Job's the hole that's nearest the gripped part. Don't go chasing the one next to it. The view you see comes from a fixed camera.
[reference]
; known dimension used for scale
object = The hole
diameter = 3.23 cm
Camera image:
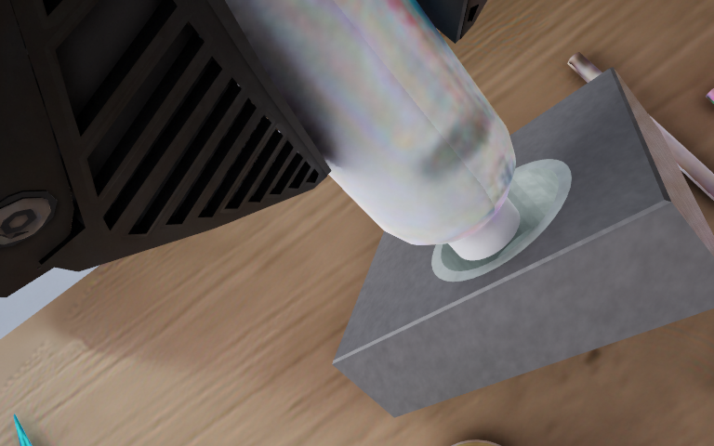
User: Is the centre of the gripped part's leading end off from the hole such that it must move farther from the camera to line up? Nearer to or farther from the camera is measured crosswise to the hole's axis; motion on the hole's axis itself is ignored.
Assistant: yes
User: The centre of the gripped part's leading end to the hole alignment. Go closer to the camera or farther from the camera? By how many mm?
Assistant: 10 mm farther
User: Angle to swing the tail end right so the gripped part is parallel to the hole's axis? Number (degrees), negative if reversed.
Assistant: -2
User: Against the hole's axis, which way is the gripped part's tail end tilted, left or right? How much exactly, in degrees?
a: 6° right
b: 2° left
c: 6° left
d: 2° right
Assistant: d
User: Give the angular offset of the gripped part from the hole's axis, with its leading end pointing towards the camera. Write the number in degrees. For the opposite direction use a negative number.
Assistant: -10
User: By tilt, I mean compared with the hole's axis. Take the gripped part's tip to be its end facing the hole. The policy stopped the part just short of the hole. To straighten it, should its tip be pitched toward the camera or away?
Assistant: Its tip should be pitched toward the camera.
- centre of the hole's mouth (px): (495, 218)
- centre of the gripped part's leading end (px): (486, 231)
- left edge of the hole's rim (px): (442, 263)
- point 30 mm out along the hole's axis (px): (409, 124)
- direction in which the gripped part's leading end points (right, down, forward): [0.64, 0.64, 0.43]
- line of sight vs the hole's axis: 65°
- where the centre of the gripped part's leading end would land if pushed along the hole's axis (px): (496, 242)
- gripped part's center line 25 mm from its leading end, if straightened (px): (408, 147)
